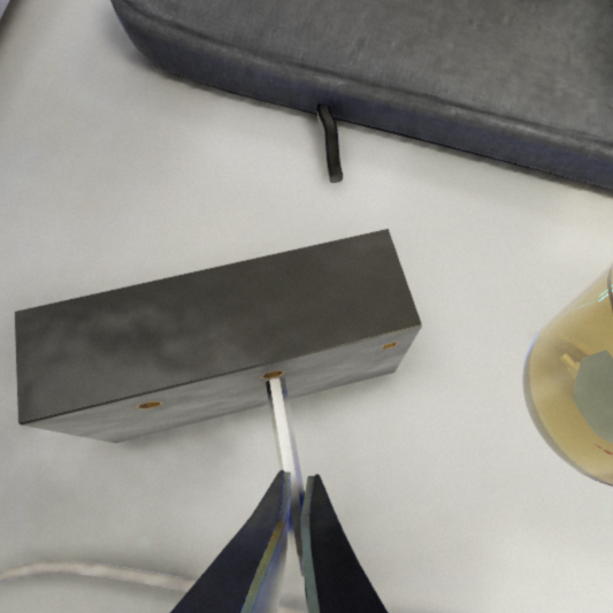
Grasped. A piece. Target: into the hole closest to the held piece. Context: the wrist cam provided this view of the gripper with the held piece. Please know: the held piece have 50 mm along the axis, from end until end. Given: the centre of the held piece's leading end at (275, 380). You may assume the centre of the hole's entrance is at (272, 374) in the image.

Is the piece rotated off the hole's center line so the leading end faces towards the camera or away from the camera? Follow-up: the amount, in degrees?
0°
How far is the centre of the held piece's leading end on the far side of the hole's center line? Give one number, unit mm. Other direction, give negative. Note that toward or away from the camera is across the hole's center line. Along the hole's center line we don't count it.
-3.0
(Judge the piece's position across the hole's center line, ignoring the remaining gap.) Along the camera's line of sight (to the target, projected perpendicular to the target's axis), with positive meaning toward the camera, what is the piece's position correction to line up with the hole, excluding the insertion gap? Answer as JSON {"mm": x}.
{"mm": -3.0}
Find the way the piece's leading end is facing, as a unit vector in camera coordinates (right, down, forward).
[-0.20, -0.93, 0.30]
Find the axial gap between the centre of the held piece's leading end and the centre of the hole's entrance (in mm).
2.6
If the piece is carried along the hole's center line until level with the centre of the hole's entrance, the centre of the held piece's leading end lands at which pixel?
(273, 371)
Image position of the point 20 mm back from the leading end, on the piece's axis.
(287, 451)
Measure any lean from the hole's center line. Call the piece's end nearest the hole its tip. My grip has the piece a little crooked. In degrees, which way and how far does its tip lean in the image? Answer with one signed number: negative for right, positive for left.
-3°
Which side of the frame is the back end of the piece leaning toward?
Left
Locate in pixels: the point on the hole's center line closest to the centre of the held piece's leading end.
(274, 383)
